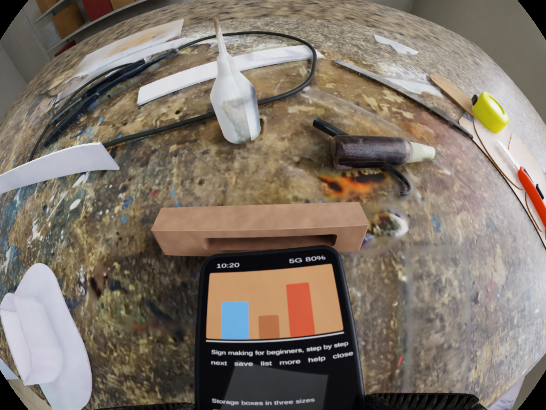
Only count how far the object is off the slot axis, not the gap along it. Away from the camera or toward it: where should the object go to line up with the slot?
Toward it

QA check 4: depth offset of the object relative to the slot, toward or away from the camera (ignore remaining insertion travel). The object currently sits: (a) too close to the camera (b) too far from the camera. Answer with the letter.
b

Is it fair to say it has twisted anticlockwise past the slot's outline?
Yes

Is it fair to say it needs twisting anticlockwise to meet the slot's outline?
No

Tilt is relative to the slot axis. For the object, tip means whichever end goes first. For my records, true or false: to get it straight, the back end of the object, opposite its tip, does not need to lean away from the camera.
True

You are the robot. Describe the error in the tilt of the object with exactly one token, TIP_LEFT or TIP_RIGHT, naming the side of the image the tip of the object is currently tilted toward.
TIP_LEFT
